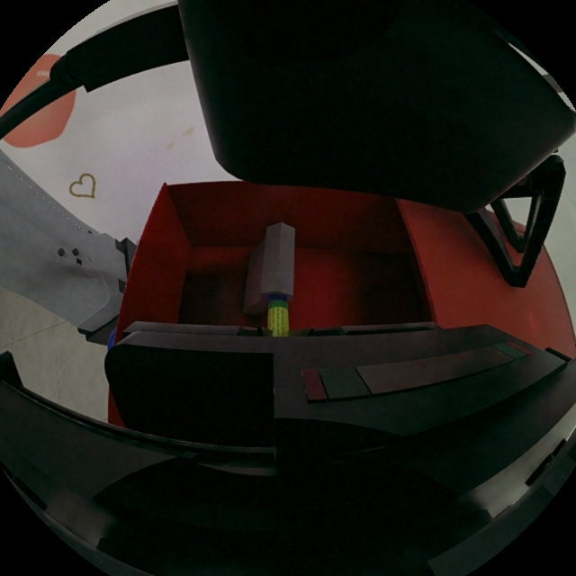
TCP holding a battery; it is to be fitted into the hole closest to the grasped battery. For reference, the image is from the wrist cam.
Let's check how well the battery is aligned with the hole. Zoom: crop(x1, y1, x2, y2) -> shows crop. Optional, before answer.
crop(220, 250, 320, 350)
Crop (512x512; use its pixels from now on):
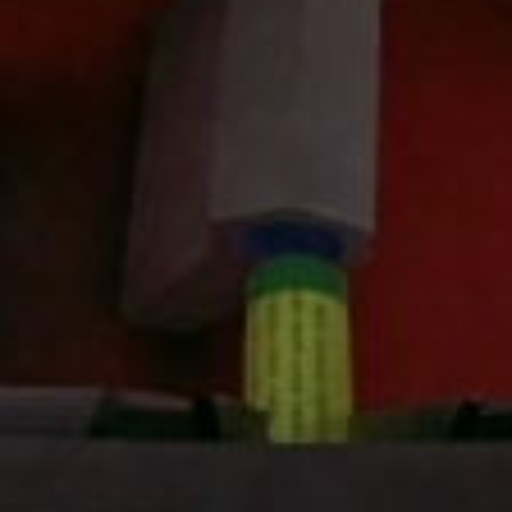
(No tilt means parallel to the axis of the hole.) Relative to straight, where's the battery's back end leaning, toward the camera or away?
It's leaning toward the camera.
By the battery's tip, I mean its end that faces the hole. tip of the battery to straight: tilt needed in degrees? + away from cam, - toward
-10°
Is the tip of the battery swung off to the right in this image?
No.
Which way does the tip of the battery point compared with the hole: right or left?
Left
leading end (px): [296, 270]
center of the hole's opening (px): [290, 244]
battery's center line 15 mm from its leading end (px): [298, 403]
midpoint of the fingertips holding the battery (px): [299, 474]
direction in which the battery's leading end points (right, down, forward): [-0.03, -0.82, 0.57]
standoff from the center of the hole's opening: 2.2 mm
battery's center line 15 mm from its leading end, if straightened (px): [289, 411]
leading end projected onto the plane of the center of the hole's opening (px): [297, 251]
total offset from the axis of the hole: 1.8 mm
